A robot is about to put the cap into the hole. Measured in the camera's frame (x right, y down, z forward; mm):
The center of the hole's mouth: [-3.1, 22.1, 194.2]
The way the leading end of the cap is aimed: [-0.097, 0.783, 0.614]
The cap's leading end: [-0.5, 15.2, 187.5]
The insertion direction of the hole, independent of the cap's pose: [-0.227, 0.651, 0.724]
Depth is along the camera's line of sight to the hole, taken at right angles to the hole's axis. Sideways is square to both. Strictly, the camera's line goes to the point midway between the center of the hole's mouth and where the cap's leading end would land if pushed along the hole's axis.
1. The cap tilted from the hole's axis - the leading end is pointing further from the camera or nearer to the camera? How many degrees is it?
Nearer, 8 degrees
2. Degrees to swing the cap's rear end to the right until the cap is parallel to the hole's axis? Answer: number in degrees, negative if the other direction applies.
10
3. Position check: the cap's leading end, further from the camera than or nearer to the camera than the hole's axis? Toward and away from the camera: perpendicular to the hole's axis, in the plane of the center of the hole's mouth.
Further
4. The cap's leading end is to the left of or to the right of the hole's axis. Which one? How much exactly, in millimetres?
0 mm
